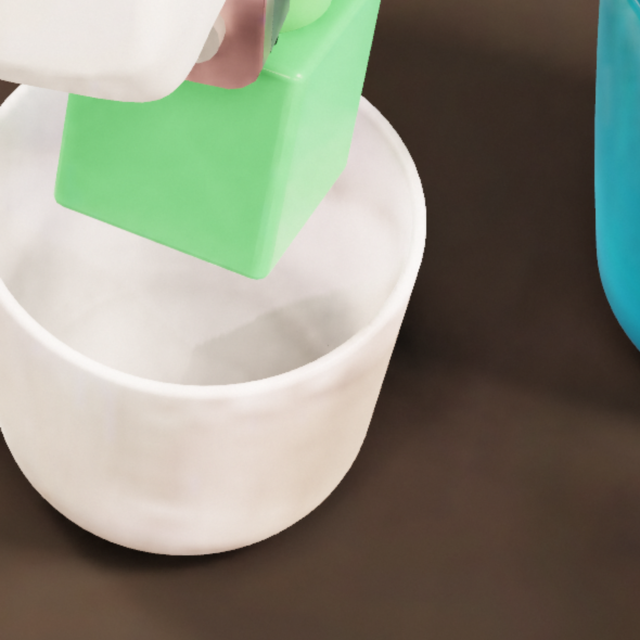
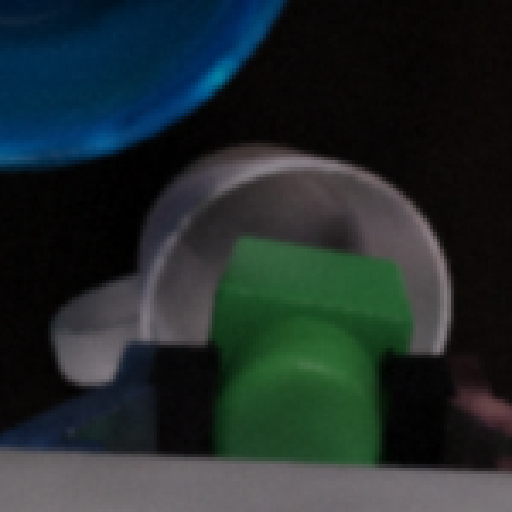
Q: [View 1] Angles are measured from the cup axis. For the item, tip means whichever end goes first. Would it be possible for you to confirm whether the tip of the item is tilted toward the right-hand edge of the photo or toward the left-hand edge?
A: It is tilted toward the left-hand edge.
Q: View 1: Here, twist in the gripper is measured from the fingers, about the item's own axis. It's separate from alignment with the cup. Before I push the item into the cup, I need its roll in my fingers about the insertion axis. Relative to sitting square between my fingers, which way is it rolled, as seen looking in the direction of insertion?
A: Clockwise
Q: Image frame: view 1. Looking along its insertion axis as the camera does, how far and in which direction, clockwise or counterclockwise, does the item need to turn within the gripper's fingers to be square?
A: It needs to turn 7.3° counterclockwise in the fingers.
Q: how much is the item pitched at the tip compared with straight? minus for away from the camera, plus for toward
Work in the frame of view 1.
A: +15.1°
